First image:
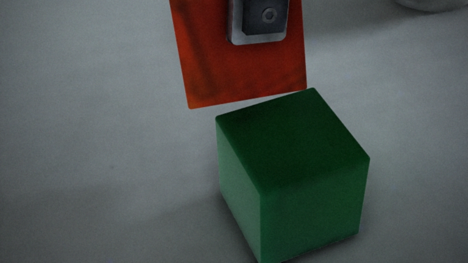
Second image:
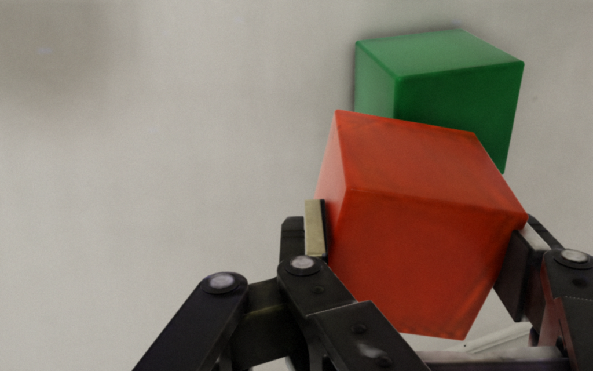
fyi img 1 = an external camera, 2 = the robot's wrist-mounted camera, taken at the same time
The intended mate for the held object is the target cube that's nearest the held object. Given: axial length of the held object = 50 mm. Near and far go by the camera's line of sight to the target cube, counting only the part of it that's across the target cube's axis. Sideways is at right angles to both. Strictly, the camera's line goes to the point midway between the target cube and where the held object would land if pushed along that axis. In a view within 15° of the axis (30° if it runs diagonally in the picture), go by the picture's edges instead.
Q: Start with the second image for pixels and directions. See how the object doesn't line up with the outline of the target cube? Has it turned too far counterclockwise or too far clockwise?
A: clockwise
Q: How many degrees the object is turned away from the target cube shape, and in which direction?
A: 13.4° clockwise
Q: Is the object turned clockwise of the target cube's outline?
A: Yes.
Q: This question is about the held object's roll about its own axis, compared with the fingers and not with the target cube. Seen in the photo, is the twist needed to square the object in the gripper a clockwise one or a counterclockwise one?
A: It's a counterclockwise twist.
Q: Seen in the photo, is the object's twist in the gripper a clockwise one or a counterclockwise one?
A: It's a clockwise twist.
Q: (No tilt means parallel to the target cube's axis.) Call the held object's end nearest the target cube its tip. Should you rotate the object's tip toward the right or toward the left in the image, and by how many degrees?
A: Toward the left, 9.3°
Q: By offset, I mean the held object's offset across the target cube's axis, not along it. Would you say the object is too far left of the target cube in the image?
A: Yes
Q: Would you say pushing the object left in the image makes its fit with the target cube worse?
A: Yes
